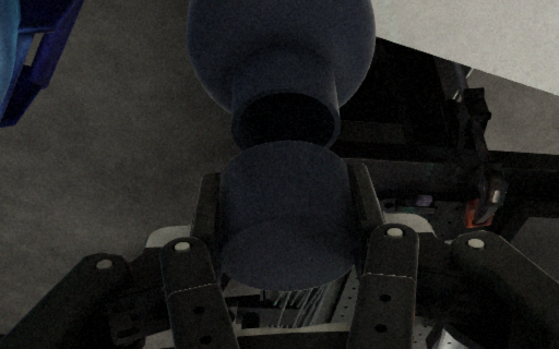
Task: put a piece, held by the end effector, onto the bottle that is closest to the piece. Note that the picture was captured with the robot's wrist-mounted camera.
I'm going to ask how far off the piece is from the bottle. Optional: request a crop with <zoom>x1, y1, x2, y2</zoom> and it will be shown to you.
<zoom>120, 70, 380, 330</zoom>
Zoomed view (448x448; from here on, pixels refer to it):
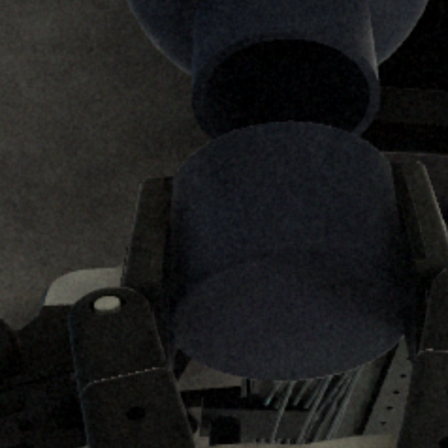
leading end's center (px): (283, 194)
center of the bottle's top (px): (286, 101)
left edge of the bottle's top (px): (191, 106)
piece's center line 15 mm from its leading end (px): (287, 260)
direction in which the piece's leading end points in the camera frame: [-0.05, -0.77, 0.63]
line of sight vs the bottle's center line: 45.7 deg
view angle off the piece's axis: 51.6 deg
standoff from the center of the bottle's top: 17.8 mm
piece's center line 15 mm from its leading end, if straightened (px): (286, 260)
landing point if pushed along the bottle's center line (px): (279, 125)
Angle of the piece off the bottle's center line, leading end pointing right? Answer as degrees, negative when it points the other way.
-0.9
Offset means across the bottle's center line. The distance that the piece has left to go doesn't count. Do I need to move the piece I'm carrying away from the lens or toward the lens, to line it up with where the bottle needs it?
I need to move it toward the lens.
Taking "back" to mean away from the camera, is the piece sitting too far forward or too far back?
too far back
